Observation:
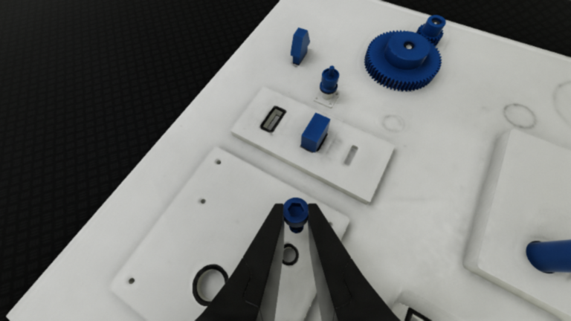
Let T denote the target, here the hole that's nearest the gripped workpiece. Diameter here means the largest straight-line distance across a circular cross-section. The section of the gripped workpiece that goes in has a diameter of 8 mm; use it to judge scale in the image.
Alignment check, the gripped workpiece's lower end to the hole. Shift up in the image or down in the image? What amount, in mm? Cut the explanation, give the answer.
14.2 mm down
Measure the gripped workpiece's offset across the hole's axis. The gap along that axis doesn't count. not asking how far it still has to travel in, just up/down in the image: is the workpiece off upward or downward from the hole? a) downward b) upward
b
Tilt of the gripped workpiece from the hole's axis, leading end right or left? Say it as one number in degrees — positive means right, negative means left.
+1
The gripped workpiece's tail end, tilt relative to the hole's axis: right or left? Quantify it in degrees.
1° left
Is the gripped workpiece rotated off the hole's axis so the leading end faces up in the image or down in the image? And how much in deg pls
8° down
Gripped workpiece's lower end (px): [296, 226]
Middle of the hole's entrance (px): [288, 254]
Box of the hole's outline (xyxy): [281, 247, 295, 262]
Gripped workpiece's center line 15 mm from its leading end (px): [296, 218]
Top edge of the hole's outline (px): [288, 246]
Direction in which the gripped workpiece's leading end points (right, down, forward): [0.05, 0.52, 0.85]
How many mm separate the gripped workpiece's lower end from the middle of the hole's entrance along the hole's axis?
Unclear when looking along the axis: probably 11 to 28 mm. A side view would settle it.
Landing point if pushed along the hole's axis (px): [296, 230]
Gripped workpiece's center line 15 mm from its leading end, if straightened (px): [296, 222]
